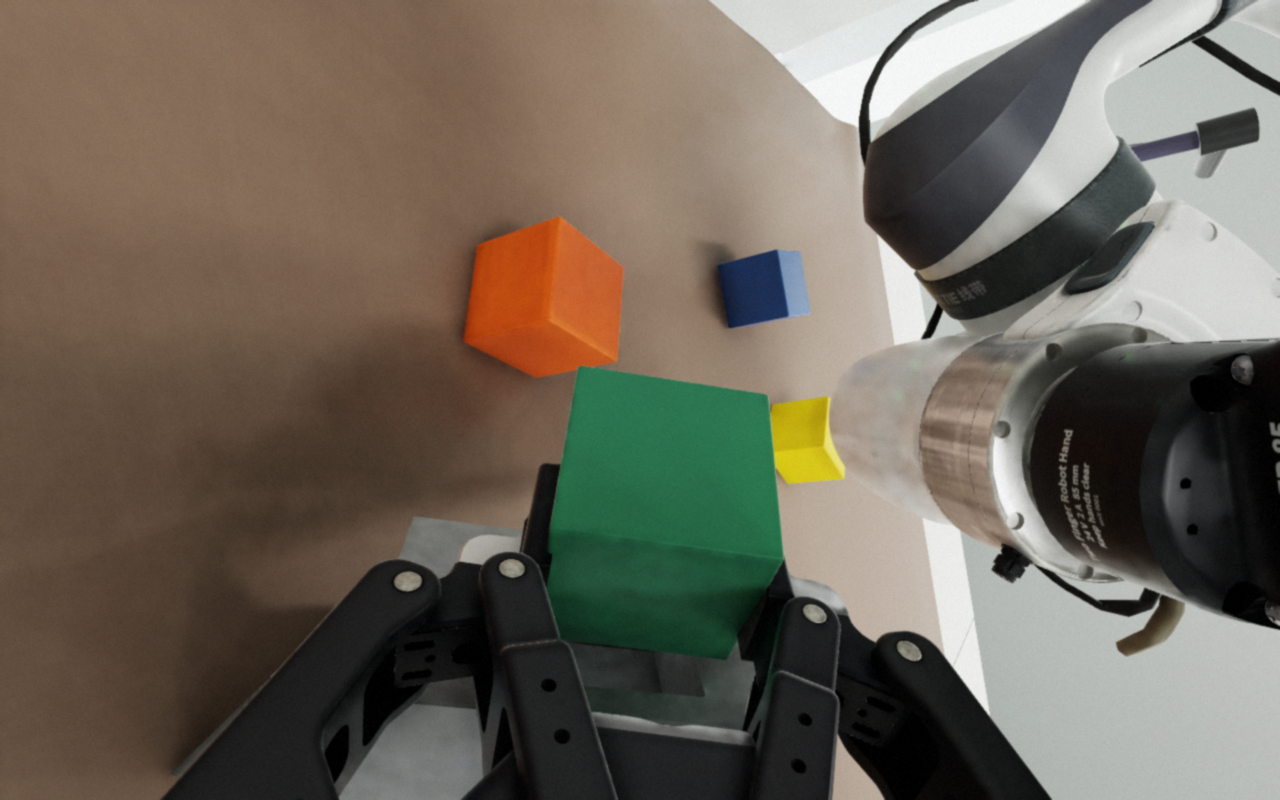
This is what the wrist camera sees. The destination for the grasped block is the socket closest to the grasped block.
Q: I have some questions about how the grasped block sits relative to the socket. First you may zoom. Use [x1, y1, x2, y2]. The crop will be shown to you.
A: [380, 300, 870, 790]
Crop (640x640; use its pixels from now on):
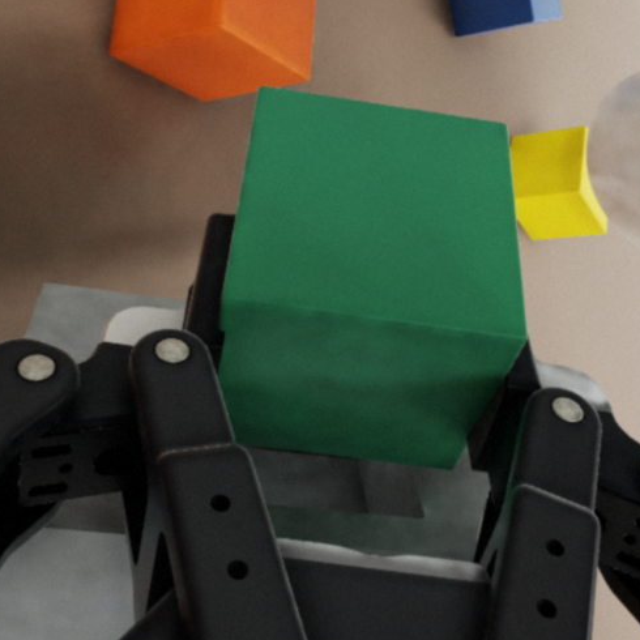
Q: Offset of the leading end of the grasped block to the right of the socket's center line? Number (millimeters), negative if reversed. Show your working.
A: Leading end at (338, 346), socket at (283, 420)
Gap along the axis ≈ 15.0 mm
Pushed straight in, it lands at (323, 407)
Its miss has a component of 35.8 px to the right
Scale that way ≈ 4.8 px/mm
Offset = 35.8 / 4.8 = 7.5 mm
=> +7.5
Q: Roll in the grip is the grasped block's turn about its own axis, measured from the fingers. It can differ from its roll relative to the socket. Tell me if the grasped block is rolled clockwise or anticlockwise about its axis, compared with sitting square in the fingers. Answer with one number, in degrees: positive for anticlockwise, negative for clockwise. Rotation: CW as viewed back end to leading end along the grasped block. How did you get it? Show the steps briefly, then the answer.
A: Across its leading end, its midline runs from (222, 330) to (451, 361)
Square in the fingers, that would run from (222, 331) to (451, 360)
So it's rolled about 0°
=> 0
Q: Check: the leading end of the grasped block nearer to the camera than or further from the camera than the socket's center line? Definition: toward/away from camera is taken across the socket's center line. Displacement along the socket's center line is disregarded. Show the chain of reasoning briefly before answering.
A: Leading end at (338, 346), socket at (283, 420)
Gap along the axis ≈ 15.0 mm
Pushed straight in, it lands at (323, 407)
Its miss has a component of 22.2 px further from the camera
Scale that way ≈ 2.81 px/mm
Offset = 22.2 / 2.81 = 7.9 mm
=> further
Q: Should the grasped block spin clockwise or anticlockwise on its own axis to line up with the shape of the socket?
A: anticlockwise
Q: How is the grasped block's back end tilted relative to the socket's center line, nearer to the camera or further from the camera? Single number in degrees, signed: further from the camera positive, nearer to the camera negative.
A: -28
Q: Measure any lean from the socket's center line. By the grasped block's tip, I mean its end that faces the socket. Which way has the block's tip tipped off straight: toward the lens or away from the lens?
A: Away from the lens, by 28°.
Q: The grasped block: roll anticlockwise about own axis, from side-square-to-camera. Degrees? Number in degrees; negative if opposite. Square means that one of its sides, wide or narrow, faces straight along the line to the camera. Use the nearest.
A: +11
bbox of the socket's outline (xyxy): [151, 339, 425, 518]
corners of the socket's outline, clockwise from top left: (166, 339), (381, 365), (425, 518), (151, 493)
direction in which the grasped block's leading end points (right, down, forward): [-0.16, 0.69, 0.71]
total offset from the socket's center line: 10.9 mm
